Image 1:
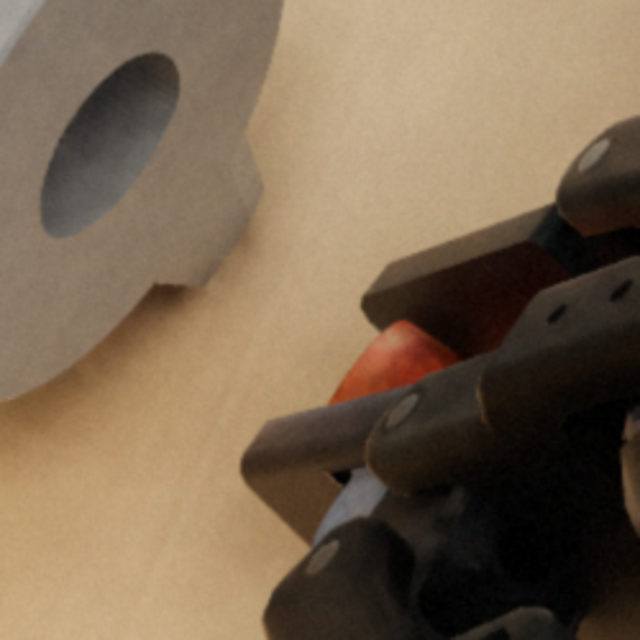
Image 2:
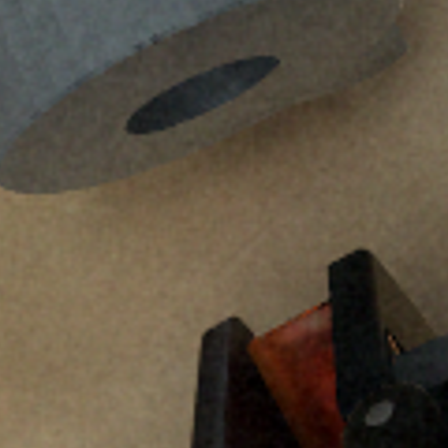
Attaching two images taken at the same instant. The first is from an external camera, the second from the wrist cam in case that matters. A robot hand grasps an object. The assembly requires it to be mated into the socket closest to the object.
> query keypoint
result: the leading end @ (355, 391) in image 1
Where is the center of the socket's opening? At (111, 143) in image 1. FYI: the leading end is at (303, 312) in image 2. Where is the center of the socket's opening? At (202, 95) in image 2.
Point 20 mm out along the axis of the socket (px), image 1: (264, 231)
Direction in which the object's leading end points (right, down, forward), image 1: [-0.77, -0.50, 0.39]
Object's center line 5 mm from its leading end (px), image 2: (318, 342)
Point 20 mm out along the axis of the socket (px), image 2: (260, 219)
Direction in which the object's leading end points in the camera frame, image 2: [-0.47, -0.88, -0.03]
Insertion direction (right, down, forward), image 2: [-0.42, -0.90, 0.09]
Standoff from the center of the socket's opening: 33.5 mm
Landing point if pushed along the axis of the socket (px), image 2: (212, 116)
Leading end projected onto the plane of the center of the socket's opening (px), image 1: (101, 239)
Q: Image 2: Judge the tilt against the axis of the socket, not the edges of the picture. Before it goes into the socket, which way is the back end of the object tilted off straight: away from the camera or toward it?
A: The back end is tilted 7° away from the camera.
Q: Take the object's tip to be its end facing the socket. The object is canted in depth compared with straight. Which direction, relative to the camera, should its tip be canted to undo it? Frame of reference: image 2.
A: Away from the camera
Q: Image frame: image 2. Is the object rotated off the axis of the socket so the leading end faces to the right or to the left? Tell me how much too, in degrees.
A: Left, 3°
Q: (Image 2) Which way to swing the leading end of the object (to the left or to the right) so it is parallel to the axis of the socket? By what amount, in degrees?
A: Right, 3°
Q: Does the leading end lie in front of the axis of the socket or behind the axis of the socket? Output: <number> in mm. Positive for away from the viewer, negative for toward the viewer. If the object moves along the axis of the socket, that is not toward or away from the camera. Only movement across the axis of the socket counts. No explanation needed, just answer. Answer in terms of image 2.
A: +14.1
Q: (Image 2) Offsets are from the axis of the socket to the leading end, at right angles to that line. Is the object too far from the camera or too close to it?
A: Too far from the camera, by 14.1 mm.
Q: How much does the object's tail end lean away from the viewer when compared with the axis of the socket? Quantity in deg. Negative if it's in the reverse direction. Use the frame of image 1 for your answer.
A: +7
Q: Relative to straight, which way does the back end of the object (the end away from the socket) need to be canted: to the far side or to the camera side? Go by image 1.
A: Camera side
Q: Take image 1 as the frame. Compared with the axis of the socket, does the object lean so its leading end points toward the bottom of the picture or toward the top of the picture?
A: Up
